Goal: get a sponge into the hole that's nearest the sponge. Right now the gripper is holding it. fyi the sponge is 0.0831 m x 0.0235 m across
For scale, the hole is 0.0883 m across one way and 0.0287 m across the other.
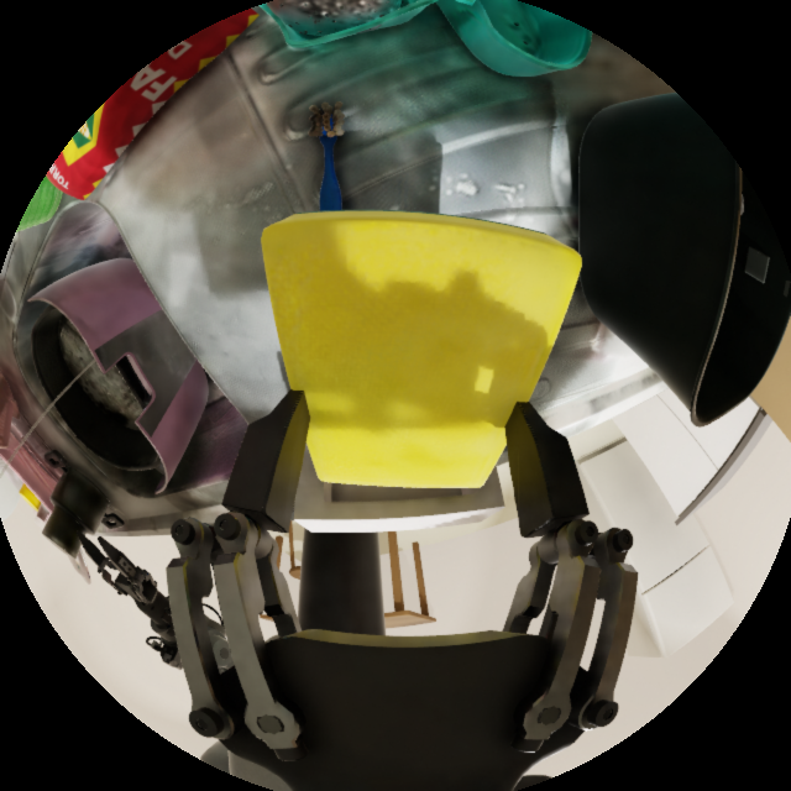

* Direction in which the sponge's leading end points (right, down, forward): [-0.04, 0.72, 0.69]
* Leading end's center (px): (401, 468)
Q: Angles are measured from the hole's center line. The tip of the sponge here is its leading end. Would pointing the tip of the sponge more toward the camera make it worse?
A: Yes
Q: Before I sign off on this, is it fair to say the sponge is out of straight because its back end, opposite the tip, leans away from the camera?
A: Yes
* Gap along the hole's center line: 17 mm
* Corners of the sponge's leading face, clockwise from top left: (327, 445), (474, 452), (481, 489), (320, 482)
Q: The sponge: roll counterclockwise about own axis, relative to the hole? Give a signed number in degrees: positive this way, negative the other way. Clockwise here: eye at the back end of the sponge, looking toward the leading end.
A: -6
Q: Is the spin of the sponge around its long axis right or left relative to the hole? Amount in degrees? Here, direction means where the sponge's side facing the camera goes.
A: 6 degrees left
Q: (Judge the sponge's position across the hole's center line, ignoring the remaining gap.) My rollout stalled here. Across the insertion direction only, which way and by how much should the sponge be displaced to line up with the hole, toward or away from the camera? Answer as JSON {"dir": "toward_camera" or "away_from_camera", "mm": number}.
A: {"dir": "away_from_camera", "mm": 2}
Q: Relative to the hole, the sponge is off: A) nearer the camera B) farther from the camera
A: A
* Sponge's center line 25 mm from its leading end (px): (405, 439)
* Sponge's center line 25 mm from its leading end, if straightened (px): (406, 448)
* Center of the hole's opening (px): (401, 476)
